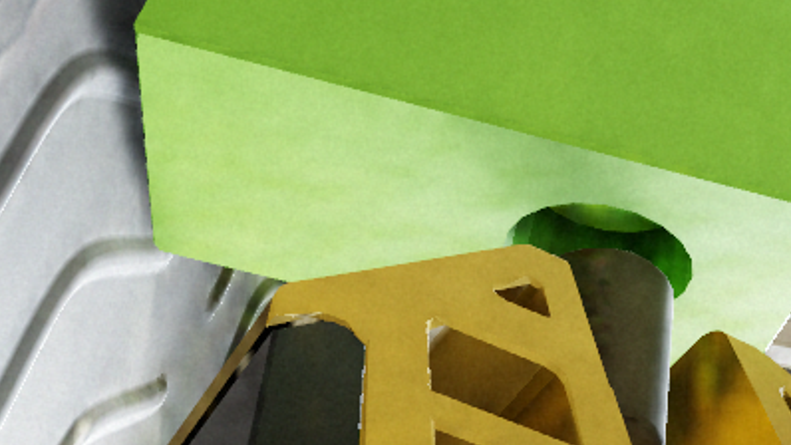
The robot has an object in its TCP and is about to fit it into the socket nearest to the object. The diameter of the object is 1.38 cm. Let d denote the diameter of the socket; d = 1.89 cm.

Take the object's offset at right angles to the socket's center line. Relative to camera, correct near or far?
Far
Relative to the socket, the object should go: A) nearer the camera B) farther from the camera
B
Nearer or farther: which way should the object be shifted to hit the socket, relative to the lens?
Farther
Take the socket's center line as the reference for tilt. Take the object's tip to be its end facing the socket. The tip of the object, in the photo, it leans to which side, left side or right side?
left
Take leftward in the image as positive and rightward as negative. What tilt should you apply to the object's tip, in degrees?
-4°
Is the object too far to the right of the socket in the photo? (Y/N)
Y
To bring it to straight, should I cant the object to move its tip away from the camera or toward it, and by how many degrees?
Tip toward the camera, 9°
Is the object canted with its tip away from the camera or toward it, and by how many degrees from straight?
Tip away from the camera, 9°
